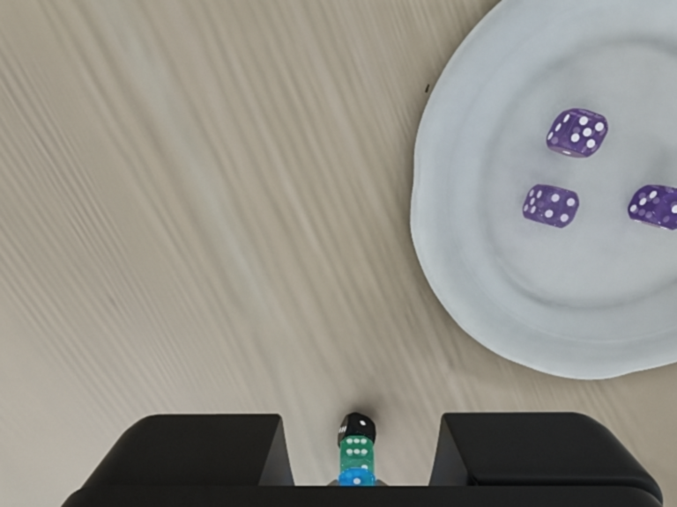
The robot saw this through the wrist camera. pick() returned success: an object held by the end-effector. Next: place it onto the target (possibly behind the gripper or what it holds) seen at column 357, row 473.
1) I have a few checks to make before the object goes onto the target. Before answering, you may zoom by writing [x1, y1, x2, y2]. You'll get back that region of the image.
[310, 407, 410, 507]
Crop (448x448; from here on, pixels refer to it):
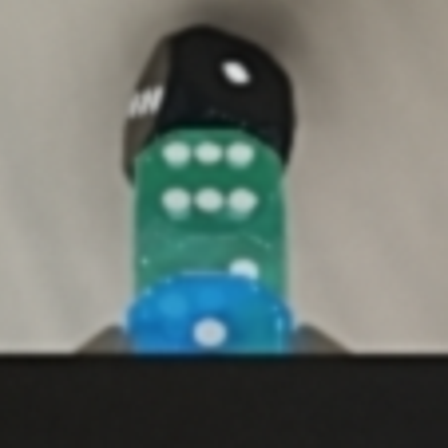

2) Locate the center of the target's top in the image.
(211,299)

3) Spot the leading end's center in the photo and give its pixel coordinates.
(208,333)

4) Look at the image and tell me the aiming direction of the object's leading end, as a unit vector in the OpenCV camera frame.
[0.03, -0.22, 0.97]

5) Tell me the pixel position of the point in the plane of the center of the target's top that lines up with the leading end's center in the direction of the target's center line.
(207,283)

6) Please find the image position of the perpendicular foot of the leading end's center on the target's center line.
(212,350)

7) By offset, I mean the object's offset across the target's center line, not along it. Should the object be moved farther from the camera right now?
Yes

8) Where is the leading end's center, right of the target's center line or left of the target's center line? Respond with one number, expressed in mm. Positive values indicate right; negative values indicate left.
-0.3
